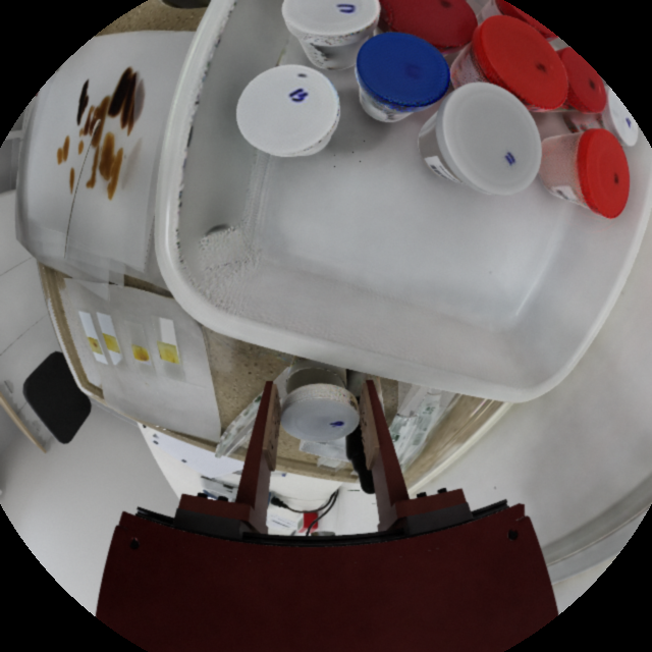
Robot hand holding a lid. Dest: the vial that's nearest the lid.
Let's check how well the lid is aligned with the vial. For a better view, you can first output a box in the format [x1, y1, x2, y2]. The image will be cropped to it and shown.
[220, 330, 380, 490]
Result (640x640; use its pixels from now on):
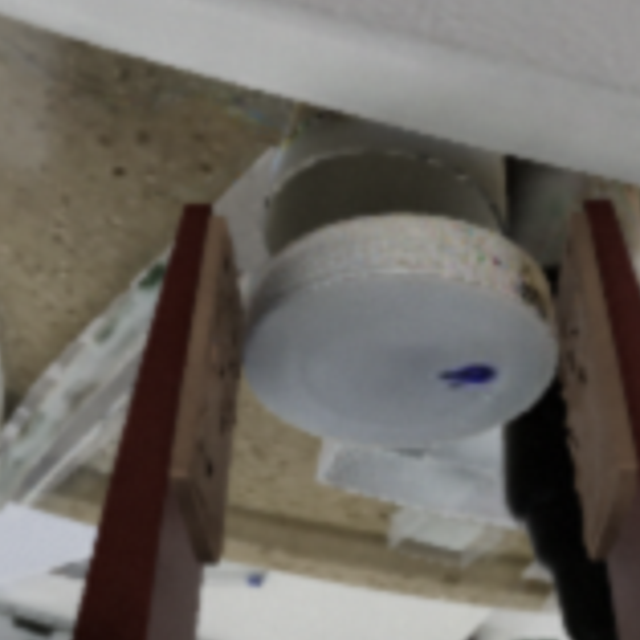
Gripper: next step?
Swing the lid's rear end 5 deg left, pivoting on its leading end. Move the lid 3.6 mm left and 5.5 mm farther from the camera. Then guide it straight on.
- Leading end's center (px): (398, 316)
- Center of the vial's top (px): (382, 240)
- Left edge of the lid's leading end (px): (245, 309)
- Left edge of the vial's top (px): (259, 226)
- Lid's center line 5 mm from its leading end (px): (399, 344)
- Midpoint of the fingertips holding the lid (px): (399, 270)
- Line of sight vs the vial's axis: 47 deg
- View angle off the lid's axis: 52 deg
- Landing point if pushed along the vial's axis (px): (407, 218)
